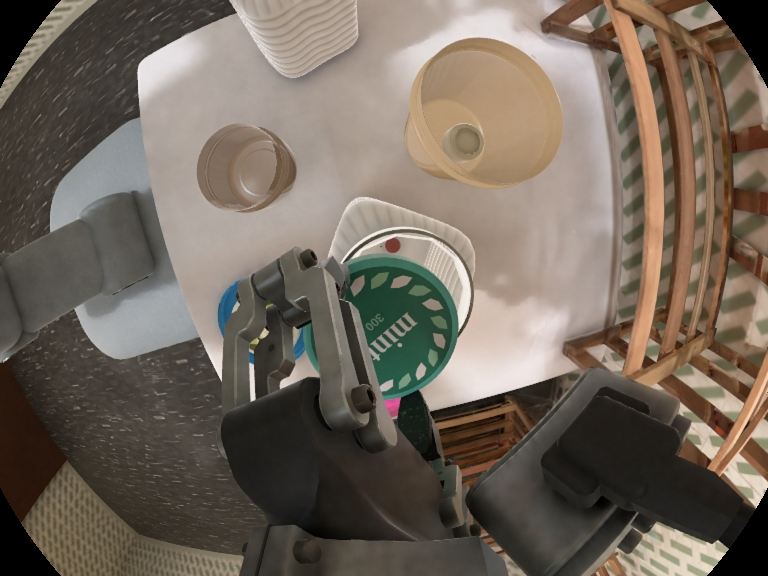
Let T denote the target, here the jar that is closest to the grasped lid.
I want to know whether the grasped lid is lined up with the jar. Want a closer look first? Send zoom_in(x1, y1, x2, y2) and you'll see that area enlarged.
zoom_in(220, 100, 530, 410)
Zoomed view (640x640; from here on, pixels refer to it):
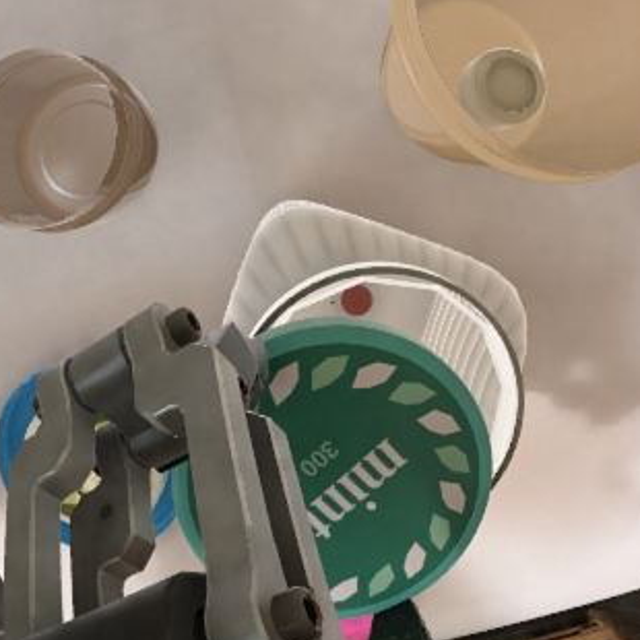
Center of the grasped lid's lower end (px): (332, 471)
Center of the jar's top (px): (381, 419)
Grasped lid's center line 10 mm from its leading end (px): (335, 486)
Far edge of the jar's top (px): (413, 543)
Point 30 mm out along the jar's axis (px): (400, 463)
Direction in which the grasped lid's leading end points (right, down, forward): [-0.10, -0.27, 0.96]
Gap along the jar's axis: 3.3 mm
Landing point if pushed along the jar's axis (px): (331, 466)
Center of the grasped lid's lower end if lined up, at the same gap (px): (383, 423)
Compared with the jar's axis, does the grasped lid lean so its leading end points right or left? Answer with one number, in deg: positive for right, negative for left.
-1.6
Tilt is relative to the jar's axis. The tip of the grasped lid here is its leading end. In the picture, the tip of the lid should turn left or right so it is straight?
right
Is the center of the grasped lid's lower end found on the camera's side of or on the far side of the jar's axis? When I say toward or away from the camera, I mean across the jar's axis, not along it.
Far side
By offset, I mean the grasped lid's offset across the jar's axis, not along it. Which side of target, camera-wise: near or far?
Far.
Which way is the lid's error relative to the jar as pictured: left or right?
Left
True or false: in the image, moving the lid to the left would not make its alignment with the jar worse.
False
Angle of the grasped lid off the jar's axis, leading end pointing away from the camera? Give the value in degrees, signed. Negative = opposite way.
1.3
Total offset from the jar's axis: 20.0 mm
